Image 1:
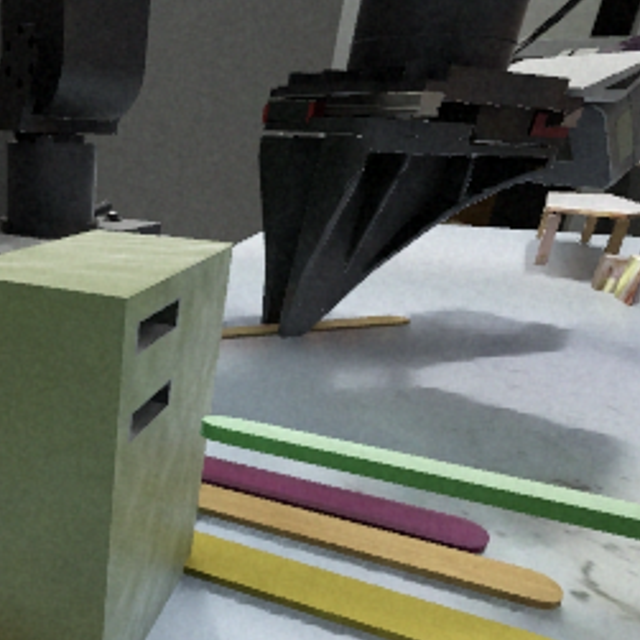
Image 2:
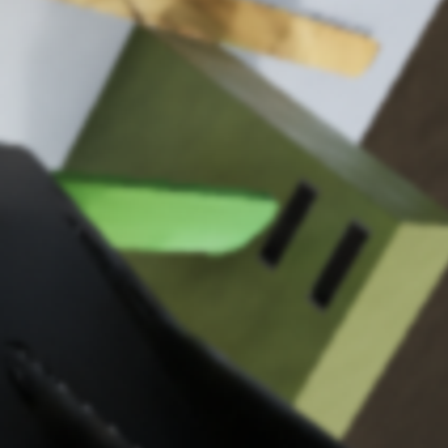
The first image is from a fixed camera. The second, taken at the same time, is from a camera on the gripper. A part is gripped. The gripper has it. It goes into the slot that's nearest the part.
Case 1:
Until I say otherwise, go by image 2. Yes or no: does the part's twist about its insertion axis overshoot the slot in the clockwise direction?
Yes
